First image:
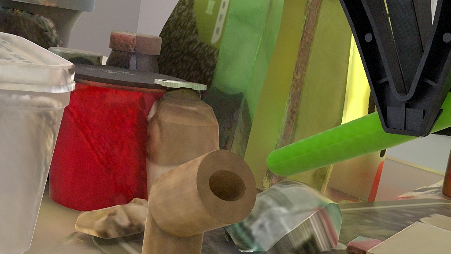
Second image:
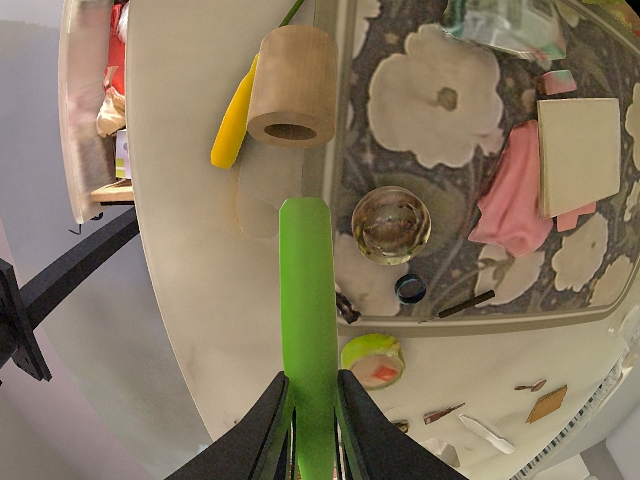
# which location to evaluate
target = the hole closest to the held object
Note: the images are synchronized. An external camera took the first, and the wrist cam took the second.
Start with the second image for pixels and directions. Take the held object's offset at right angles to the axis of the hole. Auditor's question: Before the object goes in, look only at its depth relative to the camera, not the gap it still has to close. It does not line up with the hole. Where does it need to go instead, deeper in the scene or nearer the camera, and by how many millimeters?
Deeper in the scene, 3.0 mm
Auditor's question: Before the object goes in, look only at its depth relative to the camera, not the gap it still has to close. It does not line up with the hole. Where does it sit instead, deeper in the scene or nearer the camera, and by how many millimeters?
Nearer the camera, 3.0 mm
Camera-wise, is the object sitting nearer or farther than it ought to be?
nearer
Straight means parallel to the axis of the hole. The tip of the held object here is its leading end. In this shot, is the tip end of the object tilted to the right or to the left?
It's tilted to the left.
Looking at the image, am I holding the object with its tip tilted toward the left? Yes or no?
Yes
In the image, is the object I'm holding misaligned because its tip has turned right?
No
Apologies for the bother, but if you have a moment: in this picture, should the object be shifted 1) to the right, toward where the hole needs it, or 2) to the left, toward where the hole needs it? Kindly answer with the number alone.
2
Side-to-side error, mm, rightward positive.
6.4 mm
